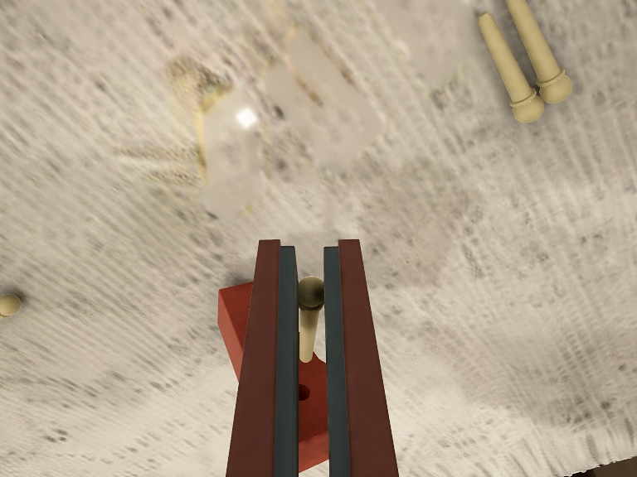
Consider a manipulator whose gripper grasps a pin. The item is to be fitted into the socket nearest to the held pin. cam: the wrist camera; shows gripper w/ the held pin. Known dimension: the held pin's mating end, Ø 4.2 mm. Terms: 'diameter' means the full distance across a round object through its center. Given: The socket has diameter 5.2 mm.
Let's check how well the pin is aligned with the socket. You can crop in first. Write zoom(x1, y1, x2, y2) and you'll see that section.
zoom(230, 240, 400, 410)
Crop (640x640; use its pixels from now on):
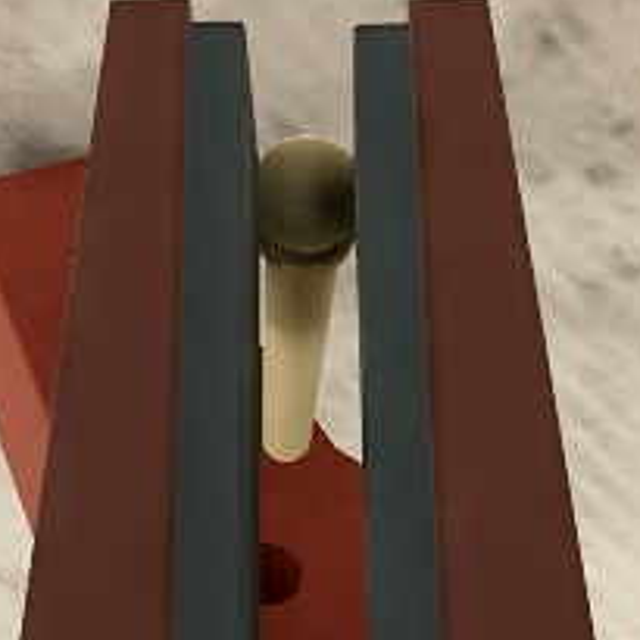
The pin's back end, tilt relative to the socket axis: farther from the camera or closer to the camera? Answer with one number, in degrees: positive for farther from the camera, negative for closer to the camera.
-4
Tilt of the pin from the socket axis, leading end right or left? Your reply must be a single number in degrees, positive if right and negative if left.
4
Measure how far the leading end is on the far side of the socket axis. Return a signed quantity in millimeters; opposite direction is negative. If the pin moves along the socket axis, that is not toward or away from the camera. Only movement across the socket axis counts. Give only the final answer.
6
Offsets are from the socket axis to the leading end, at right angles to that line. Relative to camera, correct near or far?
Near
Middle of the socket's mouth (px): [267, 573]
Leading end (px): [285, 448]
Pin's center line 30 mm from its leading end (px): [310, 158]
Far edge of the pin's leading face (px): [289, 428]
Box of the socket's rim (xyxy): [232, 543, 302, 604]
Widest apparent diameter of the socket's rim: 71 px
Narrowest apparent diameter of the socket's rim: 61 px
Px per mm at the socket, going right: 13.9
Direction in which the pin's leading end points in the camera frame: [-0.07, 0.76, 0.65]
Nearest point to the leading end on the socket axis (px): [280, 512]
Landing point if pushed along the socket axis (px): [272, 509]
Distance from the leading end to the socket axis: 6 mm
